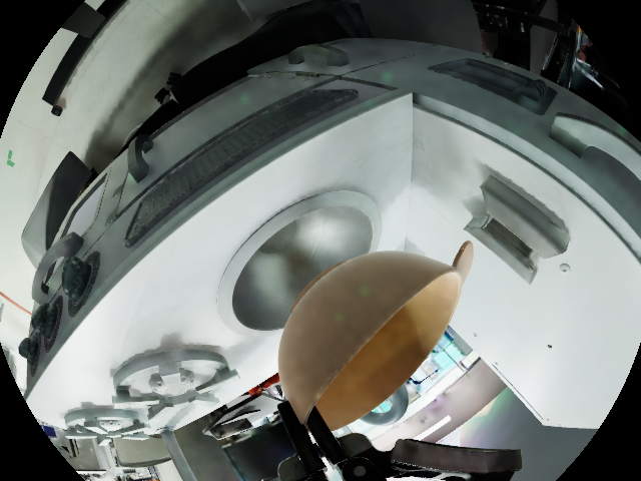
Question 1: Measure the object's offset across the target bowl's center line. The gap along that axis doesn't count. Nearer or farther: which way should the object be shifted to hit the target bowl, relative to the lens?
Farther

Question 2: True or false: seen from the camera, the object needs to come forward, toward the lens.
False

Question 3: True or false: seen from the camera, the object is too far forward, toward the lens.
True

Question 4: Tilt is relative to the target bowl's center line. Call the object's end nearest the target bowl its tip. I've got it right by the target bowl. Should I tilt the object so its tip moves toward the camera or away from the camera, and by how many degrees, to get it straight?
Tip toward the camera, 14°

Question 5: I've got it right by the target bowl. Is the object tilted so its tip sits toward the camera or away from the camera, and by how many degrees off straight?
Tip away from the camera, 14°

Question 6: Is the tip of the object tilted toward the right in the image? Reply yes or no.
no
